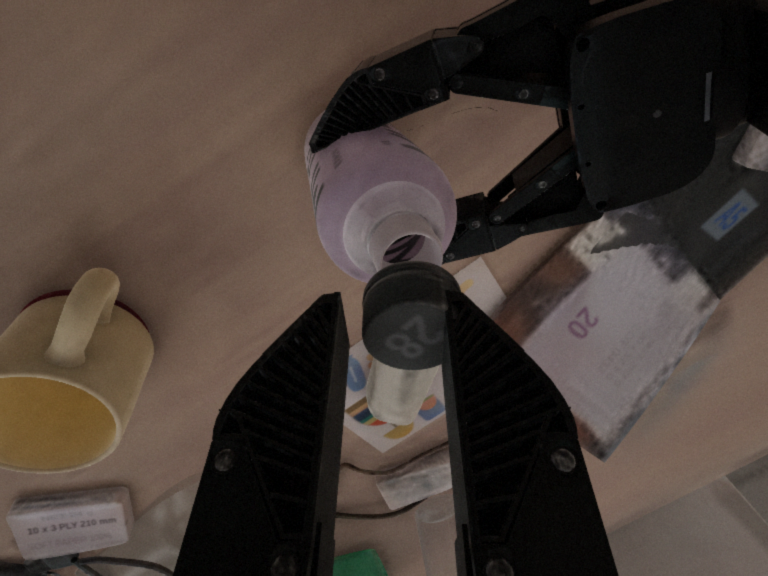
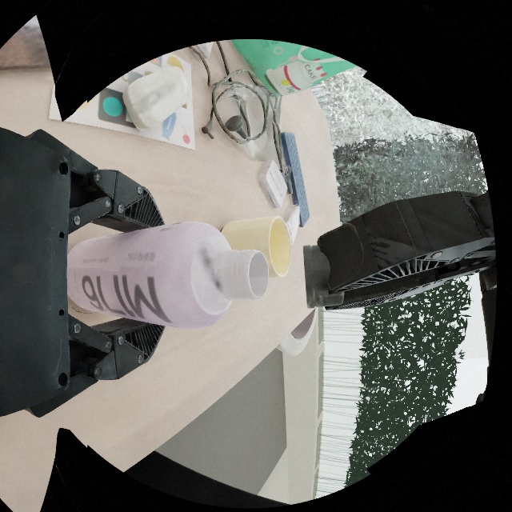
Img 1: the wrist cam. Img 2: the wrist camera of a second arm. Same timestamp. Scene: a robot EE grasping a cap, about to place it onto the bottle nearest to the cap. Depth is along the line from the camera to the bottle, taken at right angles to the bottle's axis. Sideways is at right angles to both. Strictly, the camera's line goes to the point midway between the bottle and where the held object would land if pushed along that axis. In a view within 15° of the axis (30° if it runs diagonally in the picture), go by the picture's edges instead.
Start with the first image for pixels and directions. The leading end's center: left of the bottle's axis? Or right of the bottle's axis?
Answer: Left

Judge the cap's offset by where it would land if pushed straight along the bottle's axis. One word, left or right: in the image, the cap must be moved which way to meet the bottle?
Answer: right

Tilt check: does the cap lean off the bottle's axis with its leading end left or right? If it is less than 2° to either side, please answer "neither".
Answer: Right

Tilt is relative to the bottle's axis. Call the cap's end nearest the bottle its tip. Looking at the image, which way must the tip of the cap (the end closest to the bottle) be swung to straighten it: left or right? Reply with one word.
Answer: left

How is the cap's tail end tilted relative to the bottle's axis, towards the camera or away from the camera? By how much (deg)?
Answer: Away, 2.8°

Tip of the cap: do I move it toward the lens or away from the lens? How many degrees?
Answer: Away from the lens, 2.8°
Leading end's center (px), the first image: (411,298)
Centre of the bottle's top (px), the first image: (411,261)
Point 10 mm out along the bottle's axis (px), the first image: (419,275)
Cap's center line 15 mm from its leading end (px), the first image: (413,334)
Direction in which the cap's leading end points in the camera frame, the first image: [0.02, -0.65, 0.76]
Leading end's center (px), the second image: (305,277)
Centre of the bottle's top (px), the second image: (259,274)
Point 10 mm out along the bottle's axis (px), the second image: (277,274)
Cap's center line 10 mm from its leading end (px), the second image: (325,275)
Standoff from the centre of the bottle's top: 22.1 mm
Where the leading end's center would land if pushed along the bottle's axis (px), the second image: (264,277)
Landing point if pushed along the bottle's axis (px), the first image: (395,265)

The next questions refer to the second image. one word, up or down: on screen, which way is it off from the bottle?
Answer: down
